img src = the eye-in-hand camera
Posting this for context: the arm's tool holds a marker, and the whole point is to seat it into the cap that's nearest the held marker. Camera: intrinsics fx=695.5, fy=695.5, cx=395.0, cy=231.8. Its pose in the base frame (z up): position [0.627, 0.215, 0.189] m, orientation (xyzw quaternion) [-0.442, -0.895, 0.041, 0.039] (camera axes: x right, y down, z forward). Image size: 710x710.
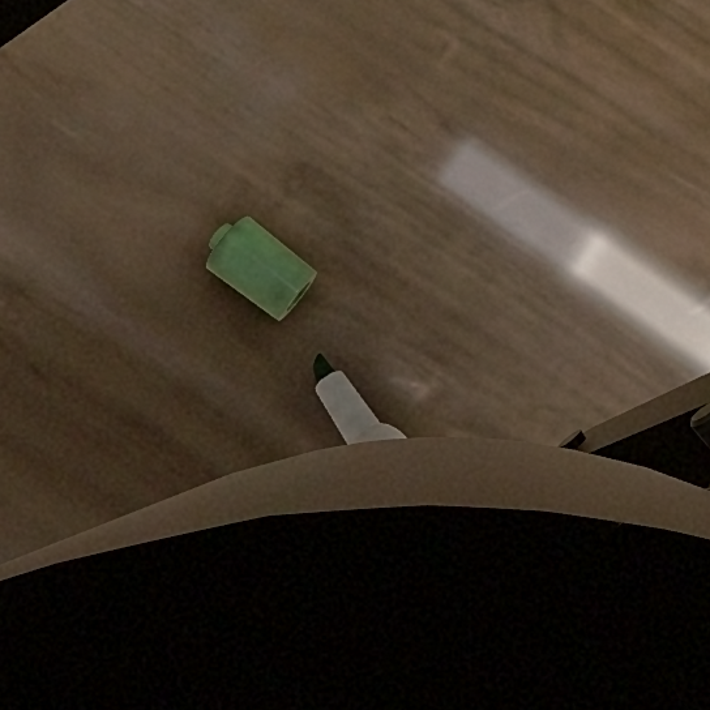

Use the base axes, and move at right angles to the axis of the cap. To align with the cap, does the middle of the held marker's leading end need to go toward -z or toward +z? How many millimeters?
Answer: Unclear from this view: probably between 5 mm -z and 8 mm +z. I'd look again from closer, or from another side.

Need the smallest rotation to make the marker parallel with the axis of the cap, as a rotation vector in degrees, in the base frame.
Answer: [-18, 0, 16]

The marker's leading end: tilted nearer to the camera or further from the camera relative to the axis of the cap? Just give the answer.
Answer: Further

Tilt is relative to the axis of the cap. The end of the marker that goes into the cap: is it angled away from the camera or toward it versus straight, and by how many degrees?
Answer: Away from the camera, 17°

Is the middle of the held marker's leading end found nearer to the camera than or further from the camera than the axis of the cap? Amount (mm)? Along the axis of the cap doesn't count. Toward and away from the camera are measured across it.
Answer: Unclear from this view: somewhere between 7 mm nearer and 7 mm further. I'd look again from closer, or from another side.

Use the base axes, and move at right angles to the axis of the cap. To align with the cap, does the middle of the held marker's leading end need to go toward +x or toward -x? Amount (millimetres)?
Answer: 9 mm -x

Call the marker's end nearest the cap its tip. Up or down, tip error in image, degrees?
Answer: Up 17°

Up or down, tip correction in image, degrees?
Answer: Down 17°

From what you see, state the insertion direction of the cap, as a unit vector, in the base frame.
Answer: [0.00, -1.00, -0.01]

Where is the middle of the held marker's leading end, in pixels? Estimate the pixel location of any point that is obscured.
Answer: [316, 356]

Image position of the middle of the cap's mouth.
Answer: [298, 296]

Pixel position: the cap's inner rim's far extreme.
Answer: [299, 298]

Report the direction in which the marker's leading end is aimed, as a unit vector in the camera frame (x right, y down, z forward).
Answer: [-0.57, -0.73, 0.37]

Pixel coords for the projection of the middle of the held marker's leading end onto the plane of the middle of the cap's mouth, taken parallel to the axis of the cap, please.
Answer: [275, 325]
